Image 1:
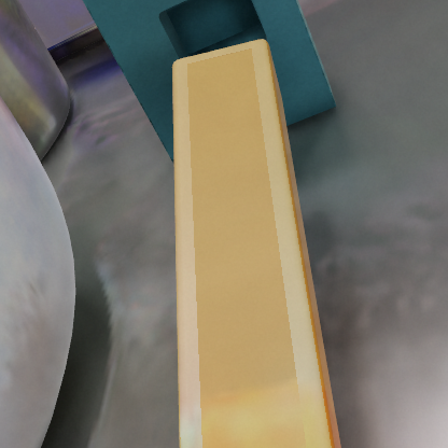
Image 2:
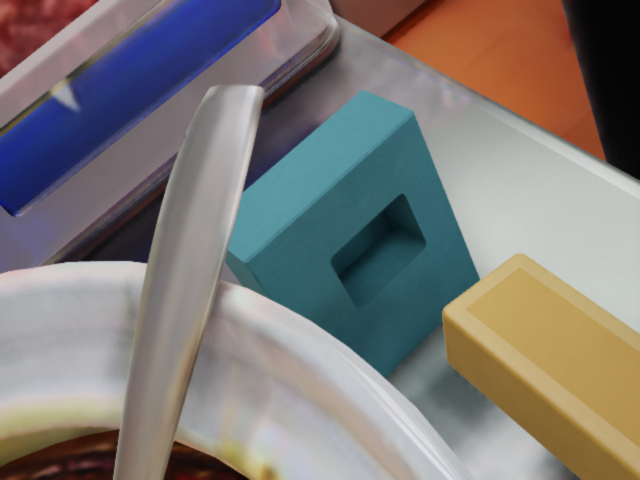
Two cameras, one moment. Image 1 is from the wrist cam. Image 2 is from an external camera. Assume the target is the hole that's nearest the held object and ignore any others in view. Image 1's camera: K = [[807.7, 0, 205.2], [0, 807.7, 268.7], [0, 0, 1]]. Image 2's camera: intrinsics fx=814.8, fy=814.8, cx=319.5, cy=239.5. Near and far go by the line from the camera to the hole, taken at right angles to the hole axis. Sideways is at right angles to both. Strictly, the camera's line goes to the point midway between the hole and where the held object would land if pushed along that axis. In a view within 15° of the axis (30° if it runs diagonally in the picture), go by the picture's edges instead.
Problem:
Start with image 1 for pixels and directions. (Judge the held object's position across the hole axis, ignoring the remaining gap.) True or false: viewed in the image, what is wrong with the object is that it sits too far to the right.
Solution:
True

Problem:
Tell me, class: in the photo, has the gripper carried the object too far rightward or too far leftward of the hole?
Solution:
It has carried it too far rightward.

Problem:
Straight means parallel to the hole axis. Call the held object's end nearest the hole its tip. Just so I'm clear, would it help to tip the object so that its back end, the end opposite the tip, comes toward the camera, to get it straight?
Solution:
Yes

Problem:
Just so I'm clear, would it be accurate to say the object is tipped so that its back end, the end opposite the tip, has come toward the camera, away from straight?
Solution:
No

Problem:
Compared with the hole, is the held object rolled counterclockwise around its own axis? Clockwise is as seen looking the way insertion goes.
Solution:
No

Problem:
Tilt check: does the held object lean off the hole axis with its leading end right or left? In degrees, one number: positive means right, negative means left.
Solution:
0

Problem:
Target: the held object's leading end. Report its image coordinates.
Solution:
(227, 78)

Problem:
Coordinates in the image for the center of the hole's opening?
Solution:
(213, 28)

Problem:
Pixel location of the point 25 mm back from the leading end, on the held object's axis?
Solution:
(233, 138)

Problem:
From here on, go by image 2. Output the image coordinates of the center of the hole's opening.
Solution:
(380, 252)

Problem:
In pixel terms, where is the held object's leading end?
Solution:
(479, 305)

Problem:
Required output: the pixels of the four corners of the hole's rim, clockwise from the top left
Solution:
(328, 260), (403, 191), (427, 245), (358, 311)

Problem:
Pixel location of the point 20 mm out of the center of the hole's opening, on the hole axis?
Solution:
(432, 285)

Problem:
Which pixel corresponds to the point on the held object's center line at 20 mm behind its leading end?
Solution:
(544, 355)

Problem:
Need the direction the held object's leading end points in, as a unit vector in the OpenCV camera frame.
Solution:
[-0.60, -0.51, 0.62]

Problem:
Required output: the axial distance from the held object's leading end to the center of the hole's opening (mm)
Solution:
34 mm

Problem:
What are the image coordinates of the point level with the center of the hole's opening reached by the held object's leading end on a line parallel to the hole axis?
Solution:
(388, 248)

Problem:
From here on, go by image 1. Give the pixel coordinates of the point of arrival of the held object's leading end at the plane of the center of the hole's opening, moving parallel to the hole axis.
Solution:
(222, 27)

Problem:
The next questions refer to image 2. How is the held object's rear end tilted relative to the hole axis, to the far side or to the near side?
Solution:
Far side

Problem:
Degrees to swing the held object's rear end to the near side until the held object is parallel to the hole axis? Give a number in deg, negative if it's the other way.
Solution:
7
